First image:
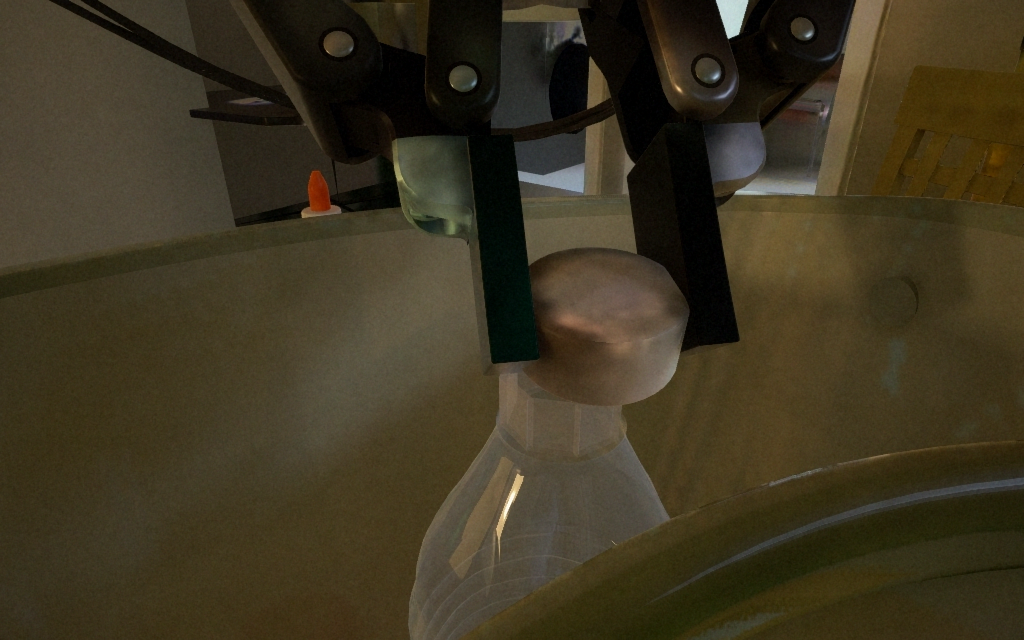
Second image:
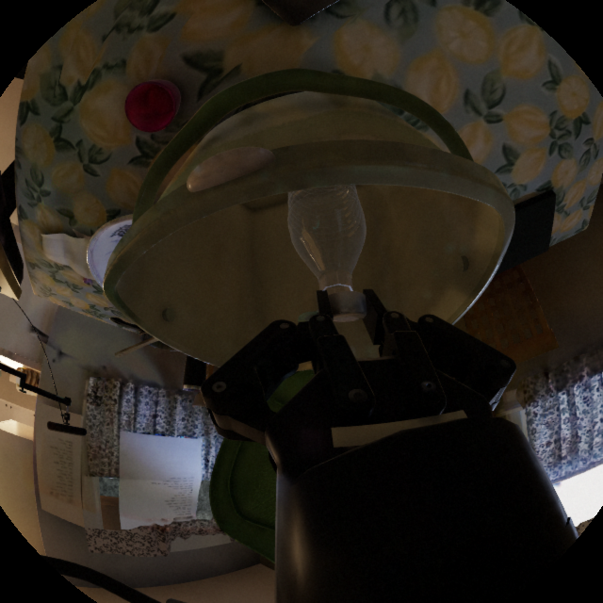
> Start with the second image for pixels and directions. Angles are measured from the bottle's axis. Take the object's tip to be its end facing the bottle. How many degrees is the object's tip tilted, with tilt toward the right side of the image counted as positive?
3°

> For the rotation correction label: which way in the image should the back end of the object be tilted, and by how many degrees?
Right, 3°

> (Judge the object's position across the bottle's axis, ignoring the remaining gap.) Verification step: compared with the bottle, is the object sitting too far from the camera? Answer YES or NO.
YES

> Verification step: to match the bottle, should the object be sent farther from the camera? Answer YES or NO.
NO

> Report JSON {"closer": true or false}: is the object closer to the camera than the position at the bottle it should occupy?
{"closer": false}

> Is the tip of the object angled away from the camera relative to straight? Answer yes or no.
no

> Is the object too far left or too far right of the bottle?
right

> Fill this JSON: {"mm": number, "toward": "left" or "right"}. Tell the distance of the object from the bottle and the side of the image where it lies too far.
{"mm": 5, "toward": "right"}

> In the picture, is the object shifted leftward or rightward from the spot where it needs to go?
It's shifted rightward.
